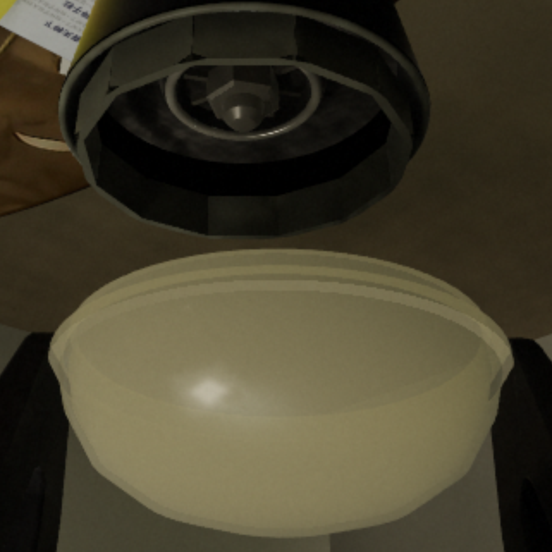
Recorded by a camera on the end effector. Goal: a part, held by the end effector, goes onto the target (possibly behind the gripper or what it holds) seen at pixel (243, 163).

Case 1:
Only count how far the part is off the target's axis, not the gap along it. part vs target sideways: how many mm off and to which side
4 mm, right

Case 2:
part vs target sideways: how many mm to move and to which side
4 mm, left

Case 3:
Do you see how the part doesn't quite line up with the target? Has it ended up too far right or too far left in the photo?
It's ended up too far right.

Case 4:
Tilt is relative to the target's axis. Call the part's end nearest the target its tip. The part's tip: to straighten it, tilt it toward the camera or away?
Toward, by 3°.

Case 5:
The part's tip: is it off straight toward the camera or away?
Away, by 3°.
